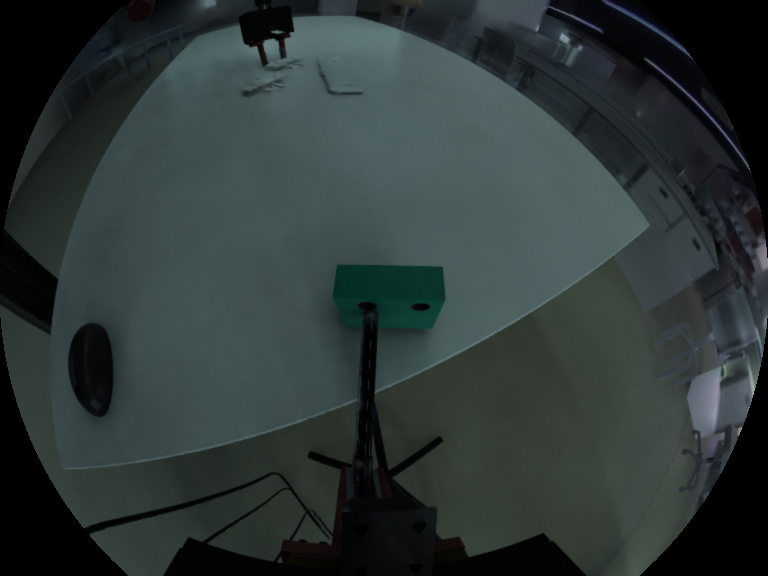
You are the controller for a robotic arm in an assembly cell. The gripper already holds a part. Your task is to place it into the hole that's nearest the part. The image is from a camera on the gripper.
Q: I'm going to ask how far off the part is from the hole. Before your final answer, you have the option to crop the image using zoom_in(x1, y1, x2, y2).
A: zoom_in(310, 280, 410, 380)
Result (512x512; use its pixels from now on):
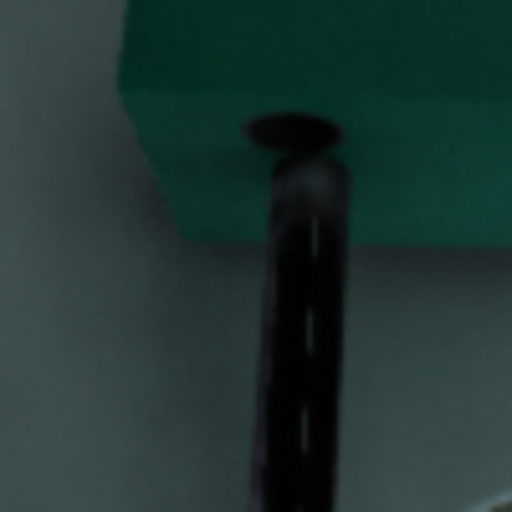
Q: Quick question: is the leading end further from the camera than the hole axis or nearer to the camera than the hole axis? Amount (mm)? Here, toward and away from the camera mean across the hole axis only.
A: further, 9 mm
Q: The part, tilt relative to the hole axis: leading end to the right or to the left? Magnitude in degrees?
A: 0 degrees
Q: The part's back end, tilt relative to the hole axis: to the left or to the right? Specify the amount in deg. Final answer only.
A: 0 degrees
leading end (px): [312, 164]
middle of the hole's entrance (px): [293, 133]
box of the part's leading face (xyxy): [272, 149, 351, 178]
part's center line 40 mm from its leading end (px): [294, 456]
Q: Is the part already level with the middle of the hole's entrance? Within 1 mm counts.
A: yes
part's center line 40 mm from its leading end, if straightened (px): [296, 456]
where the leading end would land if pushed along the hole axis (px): [312, 159]
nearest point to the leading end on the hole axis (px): [293, 138]
